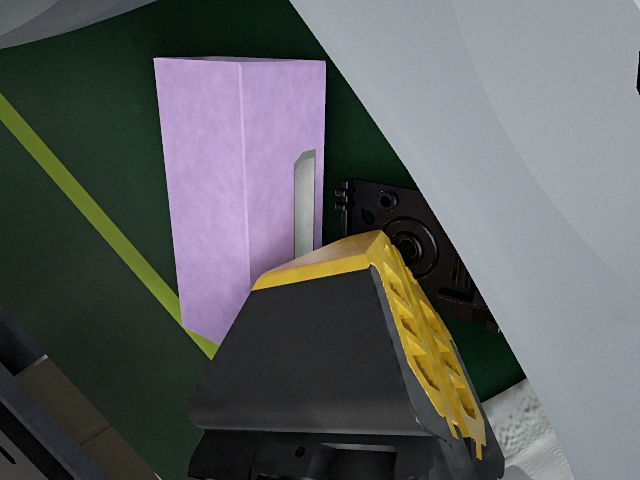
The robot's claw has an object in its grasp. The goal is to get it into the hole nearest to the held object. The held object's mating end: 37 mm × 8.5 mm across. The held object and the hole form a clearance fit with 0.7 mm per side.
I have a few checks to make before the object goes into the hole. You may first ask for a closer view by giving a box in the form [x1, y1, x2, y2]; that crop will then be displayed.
[220, 80, 480, 340]
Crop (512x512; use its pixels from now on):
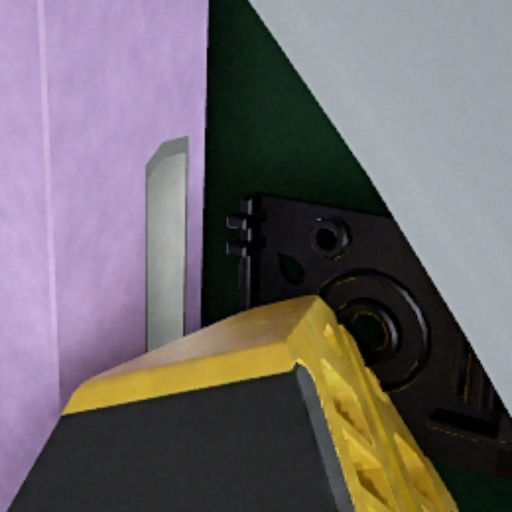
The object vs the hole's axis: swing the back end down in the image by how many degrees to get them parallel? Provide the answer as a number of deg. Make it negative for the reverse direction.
1
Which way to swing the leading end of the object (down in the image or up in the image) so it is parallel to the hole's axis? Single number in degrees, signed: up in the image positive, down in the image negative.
1
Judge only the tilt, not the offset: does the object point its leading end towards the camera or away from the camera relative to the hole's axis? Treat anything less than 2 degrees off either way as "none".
none
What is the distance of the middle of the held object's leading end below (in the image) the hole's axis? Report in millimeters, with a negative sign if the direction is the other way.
2
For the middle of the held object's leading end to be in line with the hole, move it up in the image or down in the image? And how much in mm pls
up, 2 mm
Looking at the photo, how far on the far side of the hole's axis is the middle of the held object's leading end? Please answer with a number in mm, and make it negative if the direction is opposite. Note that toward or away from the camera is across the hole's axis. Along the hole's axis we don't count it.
7
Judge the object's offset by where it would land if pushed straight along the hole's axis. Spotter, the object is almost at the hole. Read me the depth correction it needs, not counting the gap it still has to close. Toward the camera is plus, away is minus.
+7 mm
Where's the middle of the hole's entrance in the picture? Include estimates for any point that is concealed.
(166,272)
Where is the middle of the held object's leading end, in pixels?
(239,305)
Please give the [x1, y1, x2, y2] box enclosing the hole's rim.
[147, 152, 185, 377]
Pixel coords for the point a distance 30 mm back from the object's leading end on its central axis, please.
(411,349)
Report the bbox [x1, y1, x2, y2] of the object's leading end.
[224, 191, 256, 404]
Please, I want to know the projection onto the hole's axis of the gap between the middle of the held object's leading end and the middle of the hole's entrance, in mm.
11 mm
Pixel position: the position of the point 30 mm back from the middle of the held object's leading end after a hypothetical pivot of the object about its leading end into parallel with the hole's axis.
(411,353)
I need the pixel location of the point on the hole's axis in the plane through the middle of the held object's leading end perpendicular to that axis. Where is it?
(222,288)
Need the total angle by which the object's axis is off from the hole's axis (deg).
1 degree
